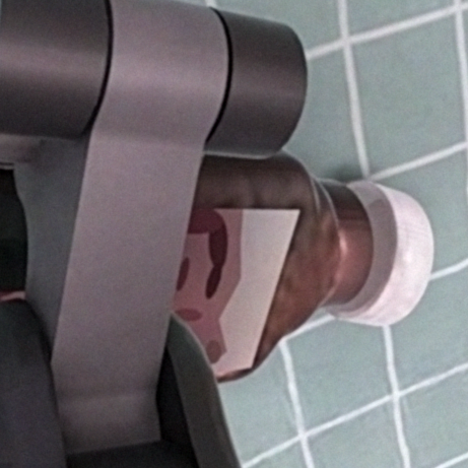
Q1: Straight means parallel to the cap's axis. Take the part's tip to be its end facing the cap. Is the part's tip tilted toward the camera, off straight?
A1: No.
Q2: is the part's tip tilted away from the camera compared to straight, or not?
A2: yes
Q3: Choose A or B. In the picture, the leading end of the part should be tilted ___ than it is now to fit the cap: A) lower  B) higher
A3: A
